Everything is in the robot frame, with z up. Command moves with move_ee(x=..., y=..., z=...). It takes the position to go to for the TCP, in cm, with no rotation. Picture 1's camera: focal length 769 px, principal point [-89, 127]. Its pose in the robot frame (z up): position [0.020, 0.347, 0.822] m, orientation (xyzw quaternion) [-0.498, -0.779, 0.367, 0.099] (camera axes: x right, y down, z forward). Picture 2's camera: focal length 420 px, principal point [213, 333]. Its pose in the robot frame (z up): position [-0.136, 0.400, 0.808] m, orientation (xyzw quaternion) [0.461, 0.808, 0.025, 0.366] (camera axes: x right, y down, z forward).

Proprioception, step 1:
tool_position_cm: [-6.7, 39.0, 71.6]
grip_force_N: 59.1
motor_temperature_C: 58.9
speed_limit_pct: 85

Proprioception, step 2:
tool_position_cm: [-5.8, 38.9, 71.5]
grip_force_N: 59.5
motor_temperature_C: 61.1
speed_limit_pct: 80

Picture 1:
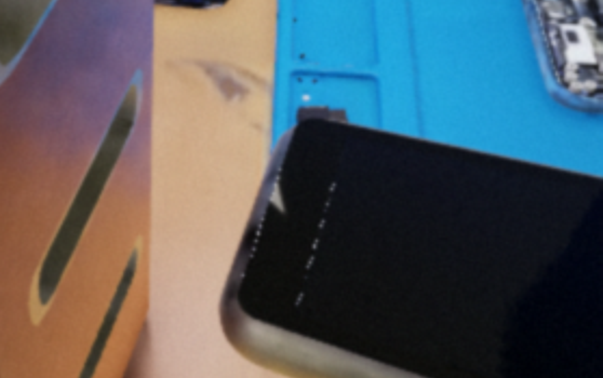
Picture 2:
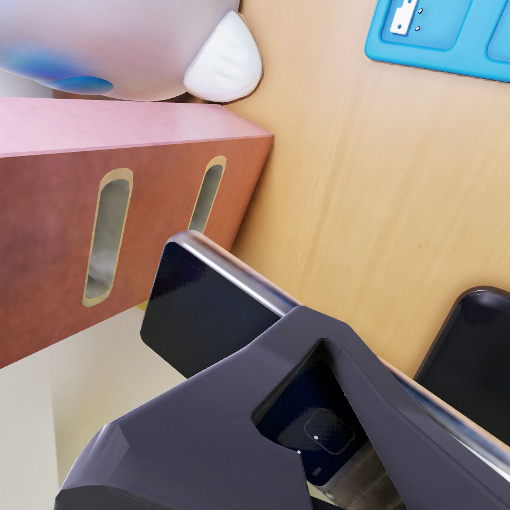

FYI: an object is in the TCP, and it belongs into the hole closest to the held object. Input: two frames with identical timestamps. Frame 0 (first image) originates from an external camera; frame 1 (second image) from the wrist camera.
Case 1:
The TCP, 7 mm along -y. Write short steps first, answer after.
Now at [-5.8, 38.9, 71.5]
Move by [0.0, -0.7, 0.0]
x: -5.8 + 0.0 = -5.8
y: 38.9 - 0.7 = 38.2
z: 71.5 + 0.0 = 71.5
Final answer: move_ee(x=-5.8, y=38.2, z=71.5)

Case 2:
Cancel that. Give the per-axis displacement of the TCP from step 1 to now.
[0.9, -0.1, -0.1]

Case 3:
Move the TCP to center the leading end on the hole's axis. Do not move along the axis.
move_ee(x=-5.7, y=38.9, z=71.3)
